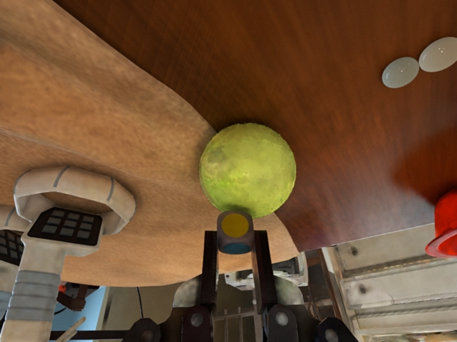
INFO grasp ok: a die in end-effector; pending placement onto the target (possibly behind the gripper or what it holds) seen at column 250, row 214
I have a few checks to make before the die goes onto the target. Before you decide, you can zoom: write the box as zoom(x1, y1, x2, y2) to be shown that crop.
zoom(170, 170, 270, 270)
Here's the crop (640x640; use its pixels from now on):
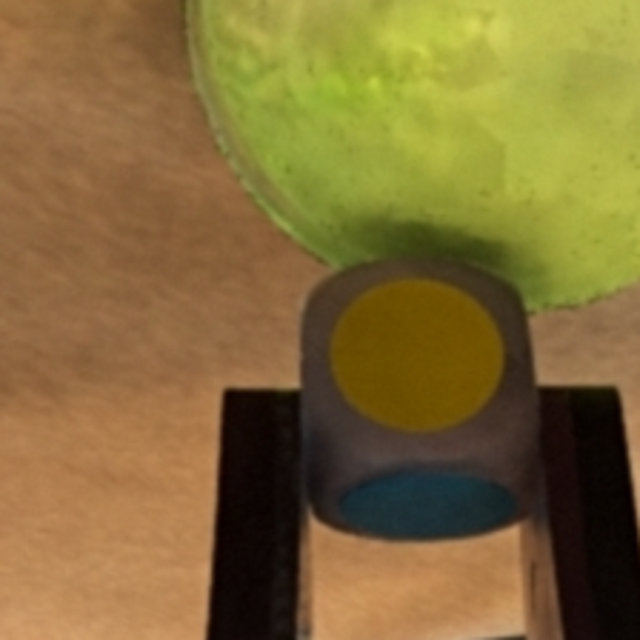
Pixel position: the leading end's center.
[411, 304]
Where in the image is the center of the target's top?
[515, 281]
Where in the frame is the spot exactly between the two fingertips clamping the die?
[418, 438]
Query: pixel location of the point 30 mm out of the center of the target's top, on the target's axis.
[544, 608]
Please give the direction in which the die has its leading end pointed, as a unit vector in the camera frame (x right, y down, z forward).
[-0.02, -0.77, 0.63]
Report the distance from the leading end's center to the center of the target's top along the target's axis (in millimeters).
2.7
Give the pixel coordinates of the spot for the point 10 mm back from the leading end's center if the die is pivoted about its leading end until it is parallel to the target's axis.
[416, 407]
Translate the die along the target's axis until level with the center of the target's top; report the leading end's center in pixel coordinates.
[410, 278]
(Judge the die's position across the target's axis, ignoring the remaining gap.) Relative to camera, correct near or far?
Far
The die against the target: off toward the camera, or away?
toward the camera
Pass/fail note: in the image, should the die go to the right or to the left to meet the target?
To the right
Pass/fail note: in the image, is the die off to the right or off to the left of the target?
Off to the left
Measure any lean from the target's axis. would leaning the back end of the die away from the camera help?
yes
